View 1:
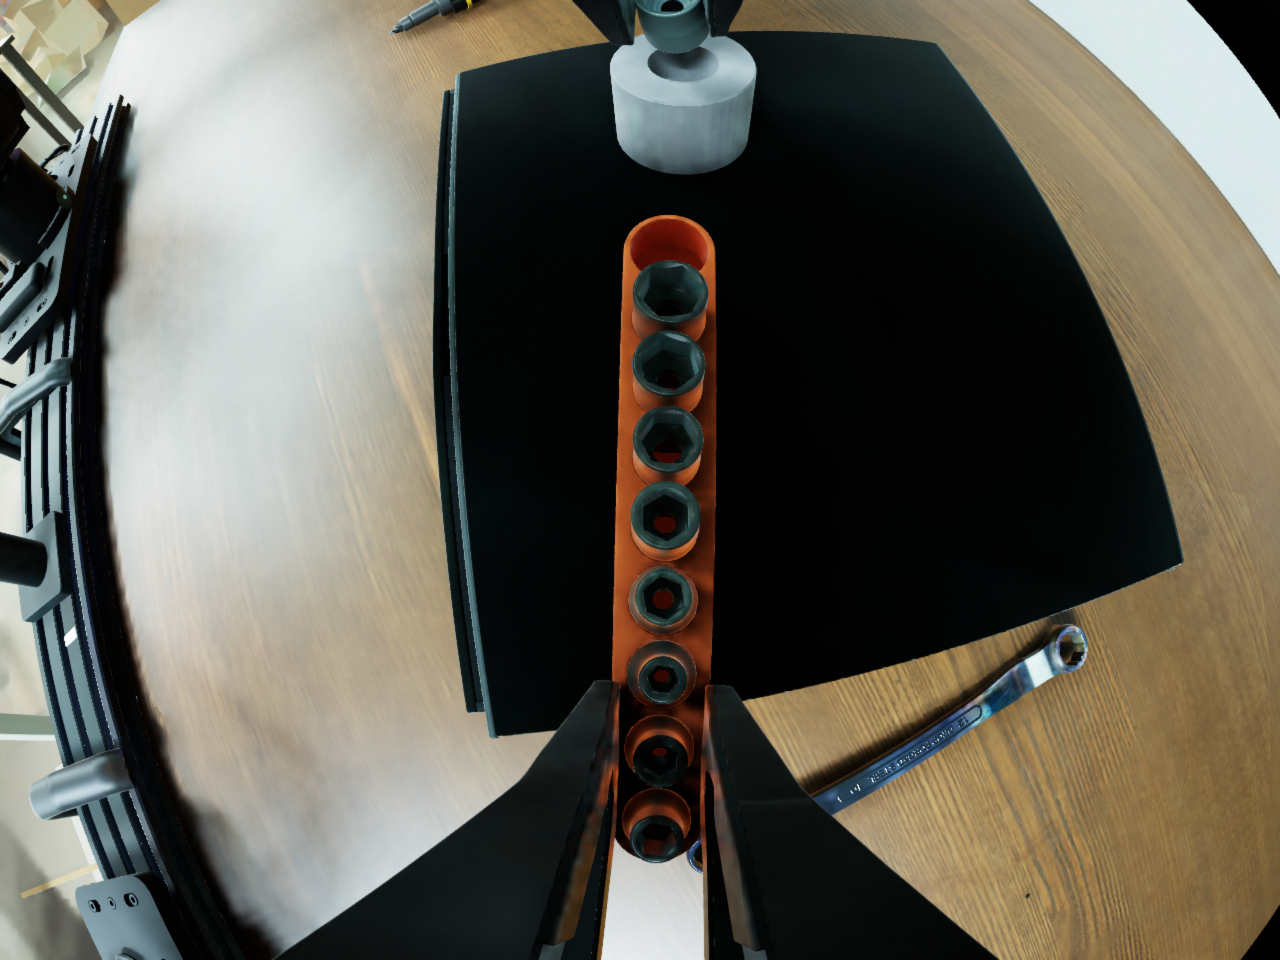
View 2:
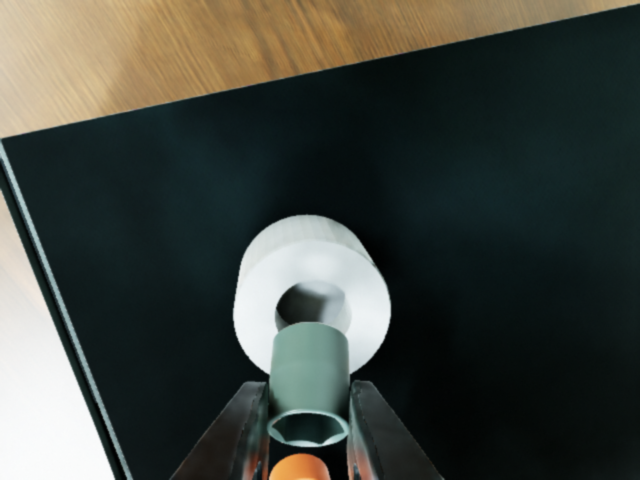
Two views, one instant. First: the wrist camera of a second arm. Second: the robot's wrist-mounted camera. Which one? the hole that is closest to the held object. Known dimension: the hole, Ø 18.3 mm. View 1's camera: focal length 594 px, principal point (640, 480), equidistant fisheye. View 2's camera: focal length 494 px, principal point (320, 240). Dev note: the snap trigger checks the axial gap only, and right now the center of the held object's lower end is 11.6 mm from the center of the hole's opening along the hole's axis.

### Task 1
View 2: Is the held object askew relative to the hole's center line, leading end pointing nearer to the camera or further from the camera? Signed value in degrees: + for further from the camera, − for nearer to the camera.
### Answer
-29
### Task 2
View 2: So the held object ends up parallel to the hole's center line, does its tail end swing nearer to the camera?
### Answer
Yes
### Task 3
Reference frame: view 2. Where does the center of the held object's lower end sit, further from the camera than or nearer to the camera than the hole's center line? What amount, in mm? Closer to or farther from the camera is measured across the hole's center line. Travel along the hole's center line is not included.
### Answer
Further, 0.4 mm
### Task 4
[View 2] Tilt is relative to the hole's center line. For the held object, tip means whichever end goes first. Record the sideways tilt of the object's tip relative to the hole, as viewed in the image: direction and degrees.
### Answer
Right, 11°
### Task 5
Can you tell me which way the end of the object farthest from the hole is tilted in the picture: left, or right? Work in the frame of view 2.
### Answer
Left
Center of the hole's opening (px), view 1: (683, 62)
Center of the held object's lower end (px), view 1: (676, 27)
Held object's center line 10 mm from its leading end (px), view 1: (672, 7)
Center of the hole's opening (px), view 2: (313, 315)
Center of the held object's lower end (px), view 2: (310, 342)
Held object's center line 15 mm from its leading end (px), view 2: (308, 409)
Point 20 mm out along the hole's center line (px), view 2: (322, 358)
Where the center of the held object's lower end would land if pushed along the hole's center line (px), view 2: (306, 319)
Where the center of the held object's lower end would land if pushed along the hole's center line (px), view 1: (676, 63)
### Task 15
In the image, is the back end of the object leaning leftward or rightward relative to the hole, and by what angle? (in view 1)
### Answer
Leftward, 6°
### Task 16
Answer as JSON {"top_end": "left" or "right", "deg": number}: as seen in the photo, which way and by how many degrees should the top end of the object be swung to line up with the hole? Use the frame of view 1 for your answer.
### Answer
{"top_end": "right", "deg": 6}
